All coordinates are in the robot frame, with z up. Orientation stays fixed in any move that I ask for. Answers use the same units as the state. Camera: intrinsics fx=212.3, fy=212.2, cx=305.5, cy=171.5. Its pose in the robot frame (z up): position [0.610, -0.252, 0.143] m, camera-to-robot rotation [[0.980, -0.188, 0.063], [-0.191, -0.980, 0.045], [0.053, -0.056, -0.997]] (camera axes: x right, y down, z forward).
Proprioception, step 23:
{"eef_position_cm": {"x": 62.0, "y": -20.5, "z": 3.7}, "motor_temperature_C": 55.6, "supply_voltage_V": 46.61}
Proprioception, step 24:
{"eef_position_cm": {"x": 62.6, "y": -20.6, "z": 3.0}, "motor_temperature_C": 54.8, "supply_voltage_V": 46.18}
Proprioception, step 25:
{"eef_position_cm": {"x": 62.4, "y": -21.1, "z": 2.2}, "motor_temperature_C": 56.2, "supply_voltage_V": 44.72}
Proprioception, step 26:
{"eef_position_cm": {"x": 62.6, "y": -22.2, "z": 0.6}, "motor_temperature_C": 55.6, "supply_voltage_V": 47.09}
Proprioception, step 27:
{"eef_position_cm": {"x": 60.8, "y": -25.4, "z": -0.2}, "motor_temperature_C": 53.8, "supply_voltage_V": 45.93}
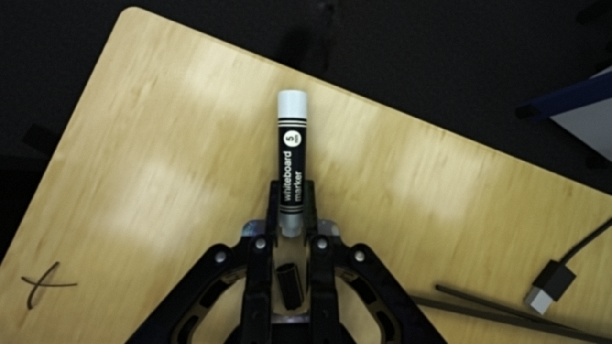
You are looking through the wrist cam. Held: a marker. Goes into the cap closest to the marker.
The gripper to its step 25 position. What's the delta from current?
{"x": 1.6, "y": 4.3, "z": 2.4}
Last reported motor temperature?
53.8 C
